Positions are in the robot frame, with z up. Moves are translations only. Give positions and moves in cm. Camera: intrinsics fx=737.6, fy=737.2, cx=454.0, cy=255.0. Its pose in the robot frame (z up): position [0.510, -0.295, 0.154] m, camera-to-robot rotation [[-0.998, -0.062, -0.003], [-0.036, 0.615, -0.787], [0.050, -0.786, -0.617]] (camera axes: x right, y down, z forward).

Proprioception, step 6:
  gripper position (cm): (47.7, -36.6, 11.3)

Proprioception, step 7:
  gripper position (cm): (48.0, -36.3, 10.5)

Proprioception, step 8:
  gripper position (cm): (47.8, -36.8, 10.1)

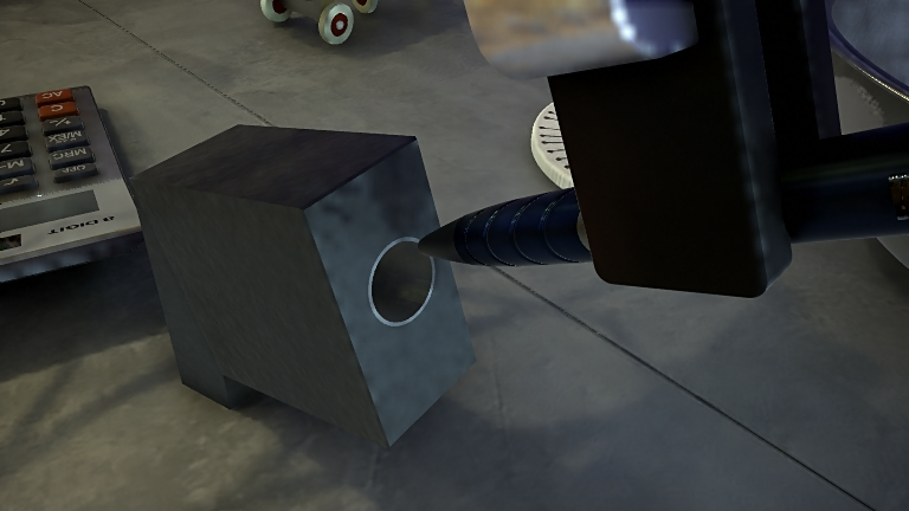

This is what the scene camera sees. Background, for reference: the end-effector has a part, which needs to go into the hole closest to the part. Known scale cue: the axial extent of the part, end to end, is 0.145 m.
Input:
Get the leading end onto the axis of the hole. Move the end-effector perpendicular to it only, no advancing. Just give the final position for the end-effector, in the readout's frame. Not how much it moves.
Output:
(47.6, -36.6, 9.2)
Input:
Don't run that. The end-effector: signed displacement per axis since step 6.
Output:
(0.1, -0.2, -1.2)
